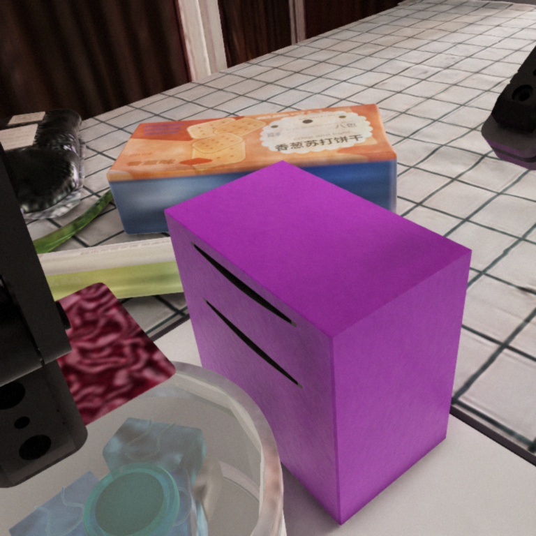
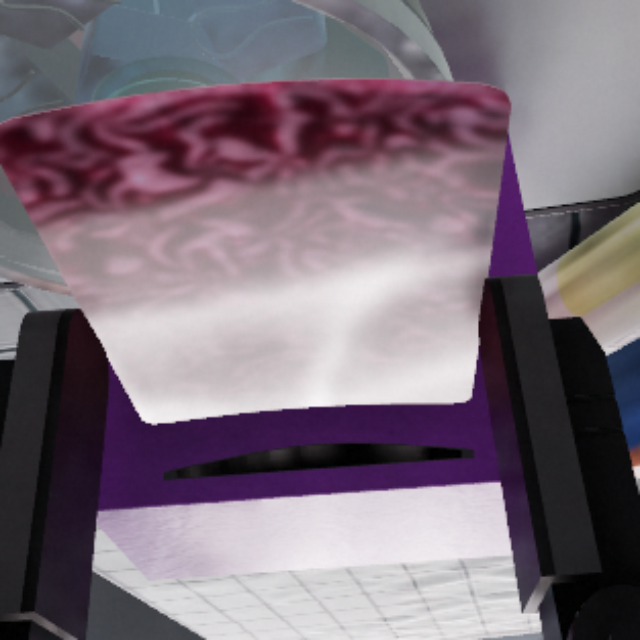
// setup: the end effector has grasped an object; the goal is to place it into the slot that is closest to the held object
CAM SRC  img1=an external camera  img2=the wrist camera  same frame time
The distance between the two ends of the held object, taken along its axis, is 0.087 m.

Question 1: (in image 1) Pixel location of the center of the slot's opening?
(238, 283)

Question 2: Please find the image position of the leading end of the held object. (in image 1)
(137, 322)

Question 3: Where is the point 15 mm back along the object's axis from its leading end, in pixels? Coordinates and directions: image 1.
(91, 346)

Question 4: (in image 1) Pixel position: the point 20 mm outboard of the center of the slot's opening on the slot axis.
(187, 309)

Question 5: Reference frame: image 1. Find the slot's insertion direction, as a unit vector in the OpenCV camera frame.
[0.80, -0.42, 0.43]

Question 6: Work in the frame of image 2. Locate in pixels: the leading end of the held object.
(307, 410)

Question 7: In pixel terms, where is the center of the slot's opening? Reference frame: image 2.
(317, 456)

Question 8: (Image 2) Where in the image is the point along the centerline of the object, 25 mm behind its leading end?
(295, 347)

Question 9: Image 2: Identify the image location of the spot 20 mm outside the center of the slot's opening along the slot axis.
(309, 421)

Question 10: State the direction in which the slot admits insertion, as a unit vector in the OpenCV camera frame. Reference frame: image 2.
[0.07, 0.63, 0.77]

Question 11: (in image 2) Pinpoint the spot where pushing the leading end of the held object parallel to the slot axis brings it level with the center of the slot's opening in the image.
(323, 476)

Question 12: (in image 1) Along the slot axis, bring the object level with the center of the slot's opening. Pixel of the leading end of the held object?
(235, 272)

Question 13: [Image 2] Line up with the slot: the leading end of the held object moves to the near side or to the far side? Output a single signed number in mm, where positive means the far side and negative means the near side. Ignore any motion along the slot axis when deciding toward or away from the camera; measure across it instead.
4.1

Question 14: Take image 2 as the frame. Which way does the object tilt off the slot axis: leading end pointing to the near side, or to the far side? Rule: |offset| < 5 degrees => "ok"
ok

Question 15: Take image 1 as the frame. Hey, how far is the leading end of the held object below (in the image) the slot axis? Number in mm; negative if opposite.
-3.6

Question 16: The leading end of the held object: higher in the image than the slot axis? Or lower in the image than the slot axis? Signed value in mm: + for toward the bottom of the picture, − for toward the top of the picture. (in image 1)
-3.6
